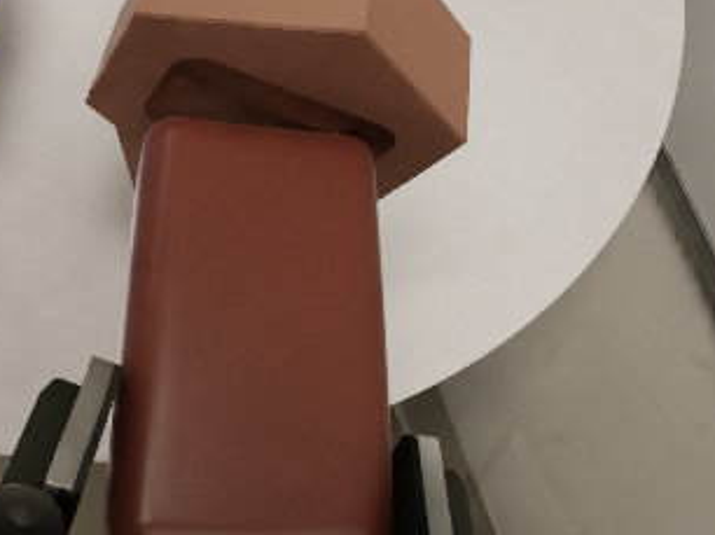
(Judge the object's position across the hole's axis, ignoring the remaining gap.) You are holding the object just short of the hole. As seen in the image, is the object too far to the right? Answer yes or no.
No
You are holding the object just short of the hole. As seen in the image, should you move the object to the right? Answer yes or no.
Yes
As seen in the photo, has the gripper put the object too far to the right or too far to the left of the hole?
It has put it too far to the left.
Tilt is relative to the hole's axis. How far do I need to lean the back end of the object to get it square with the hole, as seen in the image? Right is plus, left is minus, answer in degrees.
-10°
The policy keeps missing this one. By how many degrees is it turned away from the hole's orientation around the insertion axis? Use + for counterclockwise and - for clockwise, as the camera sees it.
12°
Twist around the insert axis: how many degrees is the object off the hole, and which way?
12°, counterclockwise
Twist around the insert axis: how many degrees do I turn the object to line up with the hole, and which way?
12°, clockwise
